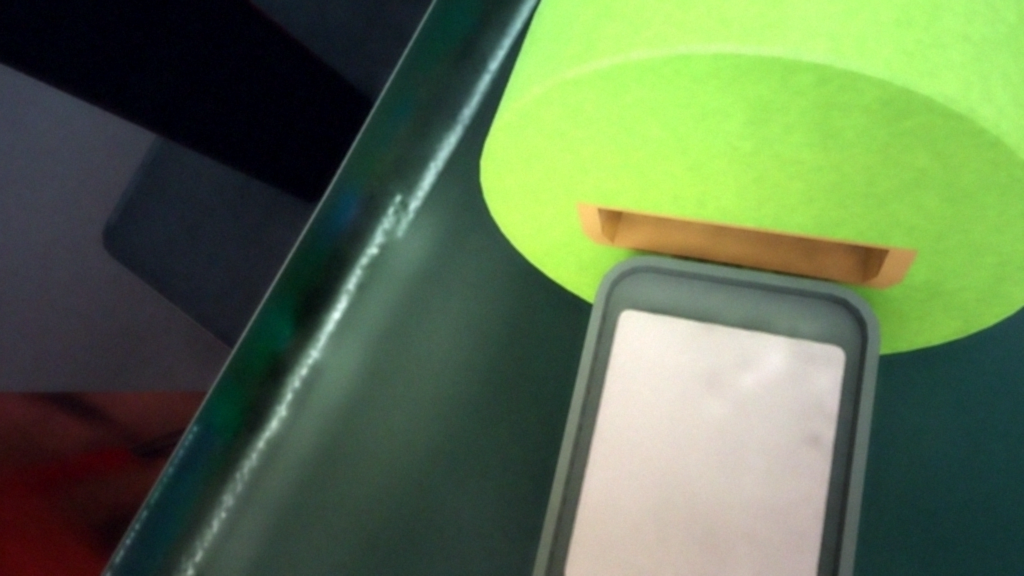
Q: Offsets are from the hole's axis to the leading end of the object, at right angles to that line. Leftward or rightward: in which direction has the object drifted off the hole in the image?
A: Rightward
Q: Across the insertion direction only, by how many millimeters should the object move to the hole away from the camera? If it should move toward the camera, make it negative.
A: -5 mm
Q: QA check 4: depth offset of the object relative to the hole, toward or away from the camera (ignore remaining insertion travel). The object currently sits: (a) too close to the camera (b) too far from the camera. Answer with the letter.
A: b
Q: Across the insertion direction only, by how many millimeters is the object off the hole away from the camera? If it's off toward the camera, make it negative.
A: +5 mm
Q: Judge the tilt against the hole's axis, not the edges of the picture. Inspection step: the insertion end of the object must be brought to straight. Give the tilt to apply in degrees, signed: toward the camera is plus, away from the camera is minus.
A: -10°
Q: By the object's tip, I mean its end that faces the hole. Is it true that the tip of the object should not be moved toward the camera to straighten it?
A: Yes
